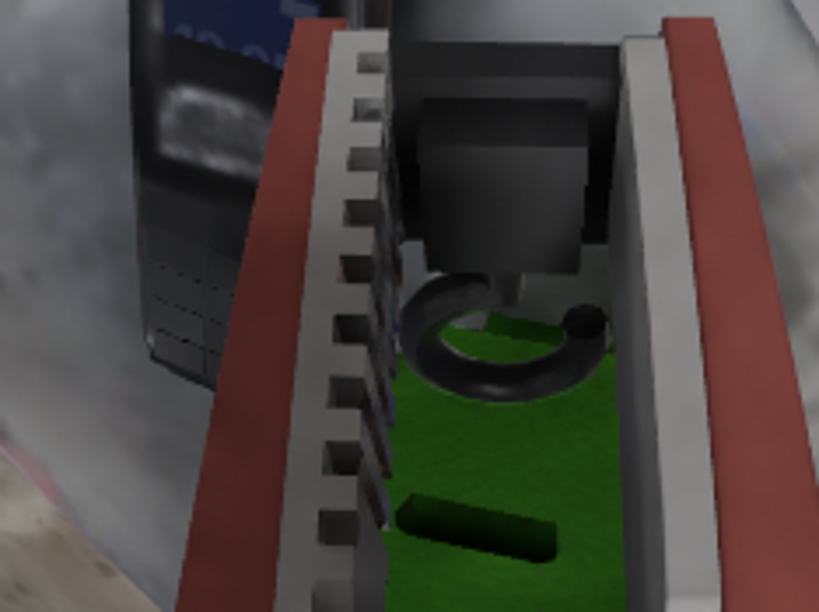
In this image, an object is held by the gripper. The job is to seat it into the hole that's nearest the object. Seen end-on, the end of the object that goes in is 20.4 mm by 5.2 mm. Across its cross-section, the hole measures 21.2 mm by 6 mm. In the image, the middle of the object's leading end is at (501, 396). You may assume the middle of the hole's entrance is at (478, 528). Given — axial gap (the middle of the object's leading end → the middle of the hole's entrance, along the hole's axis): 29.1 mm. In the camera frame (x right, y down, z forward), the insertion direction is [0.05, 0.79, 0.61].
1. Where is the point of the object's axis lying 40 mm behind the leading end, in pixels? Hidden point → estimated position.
(504, 101)
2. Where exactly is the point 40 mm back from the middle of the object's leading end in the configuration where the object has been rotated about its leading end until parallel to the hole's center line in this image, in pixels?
(493, 89)
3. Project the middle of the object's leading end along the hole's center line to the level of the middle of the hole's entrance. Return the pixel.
(504, 528)
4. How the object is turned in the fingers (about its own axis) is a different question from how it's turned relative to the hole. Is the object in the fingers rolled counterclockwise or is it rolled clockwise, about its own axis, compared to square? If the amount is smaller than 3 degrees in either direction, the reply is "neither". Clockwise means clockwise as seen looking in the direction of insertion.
neither
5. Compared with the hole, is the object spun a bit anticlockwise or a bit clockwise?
anticlockwise
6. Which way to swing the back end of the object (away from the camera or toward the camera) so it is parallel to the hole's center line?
away
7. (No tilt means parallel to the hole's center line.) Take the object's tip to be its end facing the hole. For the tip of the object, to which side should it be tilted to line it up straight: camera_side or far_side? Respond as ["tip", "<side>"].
["tip", "camera_side"]
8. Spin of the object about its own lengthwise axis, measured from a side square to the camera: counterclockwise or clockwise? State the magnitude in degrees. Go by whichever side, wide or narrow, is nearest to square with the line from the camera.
clockwise, 1 degree
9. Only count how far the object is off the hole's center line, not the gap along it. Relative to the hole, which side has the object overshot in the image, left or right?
Right
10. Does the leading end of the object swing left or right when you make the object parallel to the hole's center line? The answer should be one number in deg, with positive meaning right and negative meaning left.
1
